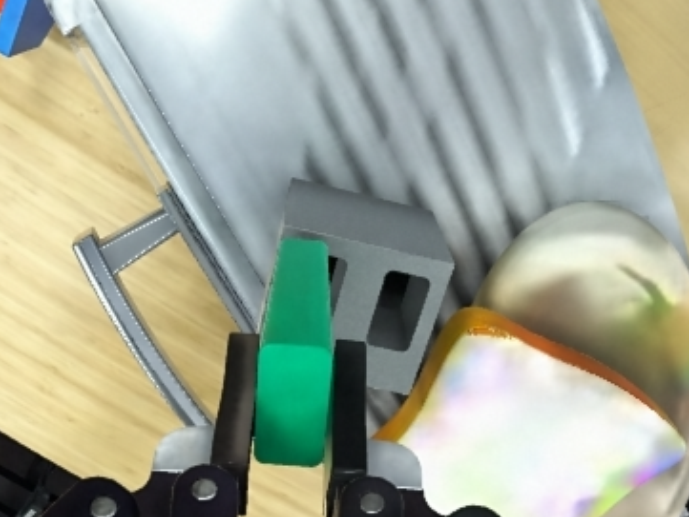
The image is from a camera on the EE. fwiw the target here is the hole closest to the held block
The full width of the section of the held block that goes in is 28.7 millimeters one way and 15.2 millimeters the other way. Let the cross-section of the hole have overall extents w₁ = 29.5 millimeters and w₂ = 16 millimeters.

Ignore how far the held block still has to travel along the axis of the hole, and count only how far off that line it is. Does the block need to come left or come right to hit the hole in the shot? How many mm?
Right, 5.0 mm

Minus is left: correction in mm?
5.0 mm

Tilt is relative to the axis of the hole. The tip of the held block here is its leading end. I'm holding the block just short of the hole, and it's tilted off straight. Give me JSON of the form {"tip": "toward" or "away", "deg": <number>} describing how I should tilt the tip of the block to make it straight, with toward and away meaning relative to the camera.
{"tip": "toward", "deg": 7}

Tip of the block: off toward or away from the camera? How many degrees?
Away, 7°

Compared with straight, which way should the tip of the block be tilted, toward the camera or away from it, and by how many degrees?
Toward the camera, 7°

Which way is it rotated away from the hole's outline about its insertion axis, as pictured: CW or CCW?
CCW

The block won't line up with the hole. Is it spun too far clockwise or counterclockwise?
It's spun 9° too far counterclockwise.

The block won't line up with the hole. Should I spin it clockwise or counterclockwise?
Spin it 9° clockwise.

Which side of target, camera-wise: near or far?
Near.

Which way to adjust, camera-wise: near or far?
Far.
